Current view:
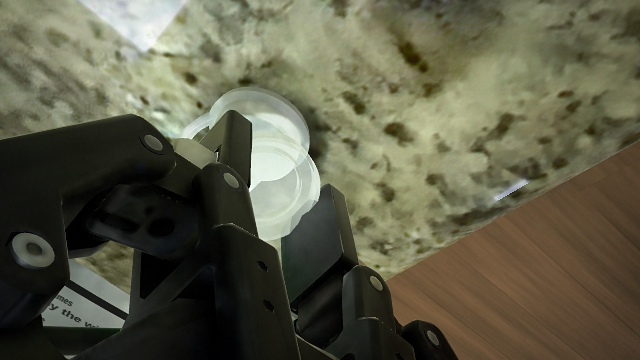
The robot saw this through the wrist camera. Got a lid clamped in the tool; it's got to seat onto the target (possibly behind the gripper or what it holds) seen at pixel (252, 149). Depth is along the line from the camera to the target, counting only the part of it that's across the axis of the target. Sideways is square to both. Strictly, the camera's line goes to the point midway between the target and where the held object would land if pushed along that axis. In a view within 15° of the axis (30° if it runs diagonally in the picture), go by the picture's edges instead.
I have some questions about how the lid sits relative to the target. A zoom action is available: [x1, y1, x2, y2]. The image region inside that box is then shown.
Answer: [170, 70, 360, 260]
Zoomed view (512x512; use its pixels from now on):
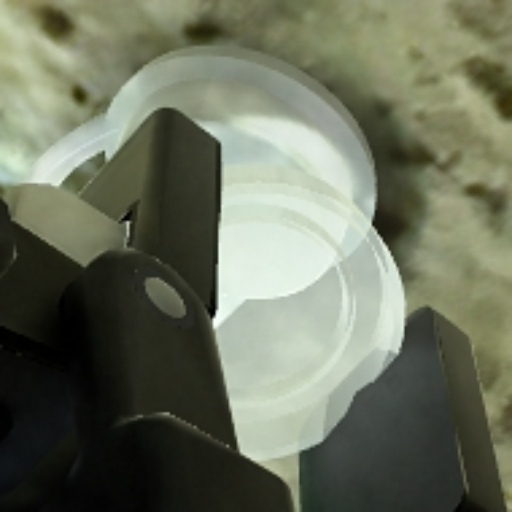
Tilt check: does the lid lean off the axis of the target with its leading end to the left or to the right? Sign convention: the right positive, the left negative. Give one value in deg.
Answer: -13
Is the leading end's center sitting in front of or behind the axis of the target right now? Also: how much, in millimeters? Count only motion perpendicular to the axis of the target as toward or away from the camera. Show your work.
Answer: Leading end at [246, 298], target at [222, 213]
Gap along the axis ≈ 9.8 mm
Pushed straight on, it lands at [268, 241]
Its miss has a component of 9.0 px away from the viewer
Scale that way ≈ 6.69 px/mm
Offset = 9.0 / 6.69 = 1.3 mm
Answer: behind, 1.3 mm
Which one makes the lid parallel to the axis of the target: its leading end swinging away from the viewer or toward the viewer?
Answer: toward
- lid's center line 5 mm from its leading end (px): [250, 318]
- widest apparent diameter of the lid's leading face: 294 px
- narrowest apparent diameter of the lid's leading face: 260 px
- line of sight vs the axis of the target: 42°
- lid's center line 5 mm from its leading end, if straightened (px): [234, 329]
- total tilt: 27°
